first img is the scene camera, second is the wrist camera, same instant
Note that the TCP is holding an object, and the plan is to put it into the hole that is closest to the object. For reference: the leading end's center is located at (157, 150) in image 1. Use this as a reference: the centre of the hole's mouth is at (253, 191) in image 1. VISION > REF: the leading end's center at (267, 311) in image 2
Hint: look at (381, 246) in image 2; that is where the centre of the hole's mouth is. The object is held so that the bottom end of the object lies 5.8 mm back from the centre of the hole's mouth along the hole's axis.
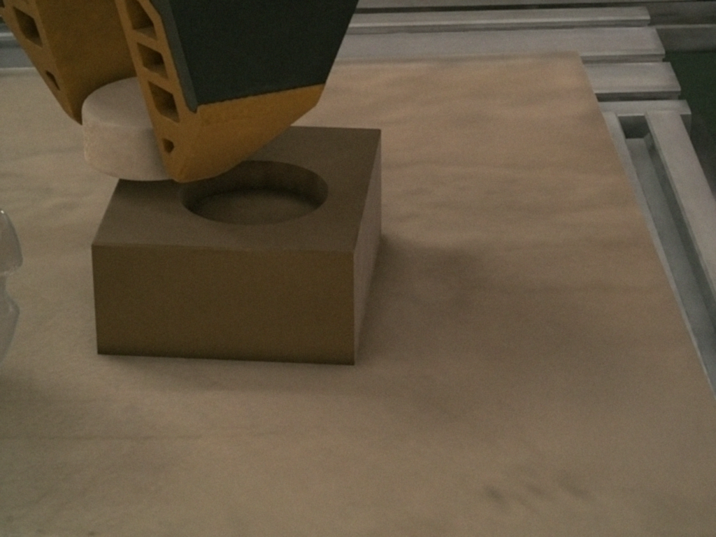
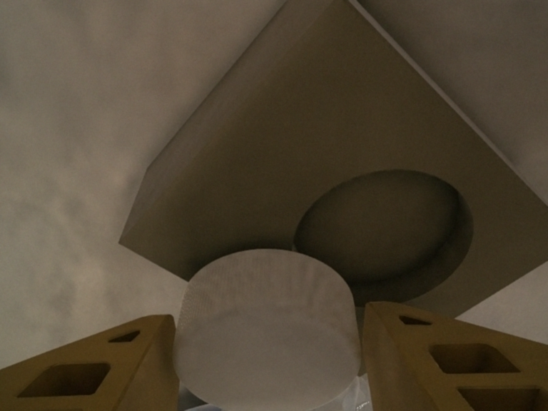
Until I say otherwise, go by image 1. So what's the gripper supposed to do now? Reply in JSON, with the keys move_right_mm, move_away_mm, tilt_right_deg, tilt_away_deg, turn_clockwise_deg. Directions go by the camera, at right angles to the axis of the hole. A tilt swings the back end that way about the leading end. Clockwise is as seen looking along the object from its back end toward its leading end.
{"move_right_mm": 23.2, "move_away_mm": -13.3, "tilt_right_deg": 2, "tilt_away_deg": -1, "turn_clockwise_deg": 0}
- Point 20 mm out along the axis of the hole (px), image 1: (251, 116)
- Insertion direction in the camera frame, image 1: [0.00, 0.89, 0.46]
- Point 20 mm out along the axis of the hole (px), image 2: (407, 323)
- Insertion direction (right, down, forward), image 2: [-0.03, -0.58, 0.81]
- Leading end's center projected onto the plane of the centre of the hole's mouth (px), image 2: (267, 291)
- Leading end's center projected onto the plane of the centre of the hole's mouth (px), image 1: (158, 172)

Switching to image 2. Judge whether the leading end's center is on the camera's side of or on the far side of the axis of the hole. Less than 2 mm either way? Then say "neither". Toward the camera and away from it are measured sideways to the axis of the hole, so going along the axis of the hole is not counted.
Far side
